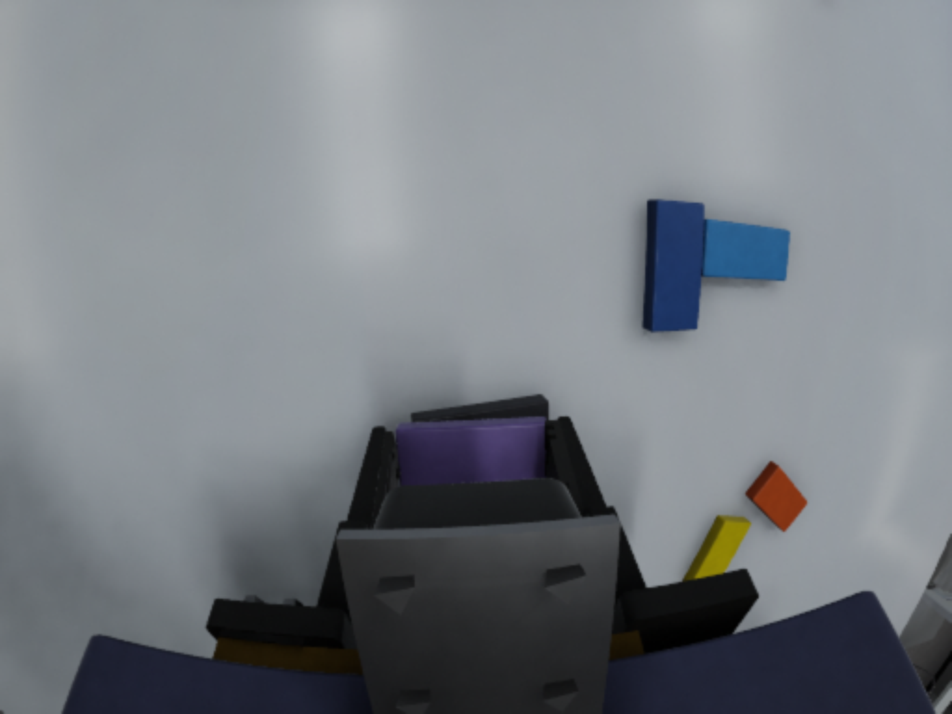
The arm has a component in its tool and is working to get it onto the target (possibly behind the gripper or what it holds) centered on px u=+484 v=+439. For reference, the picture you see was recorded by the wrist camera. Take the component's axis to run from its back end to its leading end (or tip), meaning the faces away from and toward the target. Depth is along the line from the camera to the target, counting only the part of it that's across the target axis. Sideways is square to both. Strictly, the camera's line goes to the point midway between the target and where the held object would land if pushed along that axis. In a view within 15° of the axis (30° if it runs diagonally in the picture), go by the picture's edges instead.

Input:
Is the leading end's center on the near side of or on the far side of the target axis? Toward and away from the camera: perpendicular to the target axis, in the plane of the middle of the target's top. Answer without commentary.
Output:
near side

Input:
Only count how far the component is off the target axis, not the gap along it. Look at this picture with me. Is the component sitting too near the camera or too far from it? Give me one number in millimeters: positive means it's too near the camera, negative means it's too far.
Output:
+2 mm

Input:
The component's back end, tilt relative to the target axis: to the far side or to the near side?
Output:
near side

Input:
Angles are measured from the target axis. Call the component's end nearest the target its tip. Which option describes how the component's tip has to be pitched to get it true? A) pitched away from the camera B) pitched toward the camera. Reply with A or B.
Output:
B

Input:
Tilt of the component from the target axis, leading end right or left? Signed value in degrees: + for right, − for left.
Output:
7

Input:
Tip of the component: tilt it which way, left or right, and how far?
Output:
7° to the left

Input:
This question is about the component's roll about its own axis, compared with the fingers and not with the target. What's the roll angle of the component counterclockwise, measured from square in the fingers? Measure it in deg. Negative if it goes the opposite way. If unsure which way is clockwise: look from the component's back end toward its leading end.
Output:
-1

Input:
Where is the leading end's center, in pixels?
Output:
(472, 450)

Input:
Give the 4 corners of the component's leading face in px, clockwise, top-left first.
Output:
(397, 422), (545, 415), (545, 476), (403, 483)

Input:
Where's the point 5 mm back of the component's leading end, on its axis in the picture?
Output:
(473, 457)

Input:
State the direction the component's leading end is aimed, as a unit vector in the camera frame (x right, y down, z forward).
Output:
[-0.03, -0.19, 0.98]

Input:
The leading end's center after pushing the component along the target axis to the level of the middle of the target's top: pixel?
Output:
(468, 440)

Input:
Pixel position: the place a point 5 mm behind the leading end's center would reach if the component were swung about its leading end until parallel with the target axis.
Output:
(476, 458)
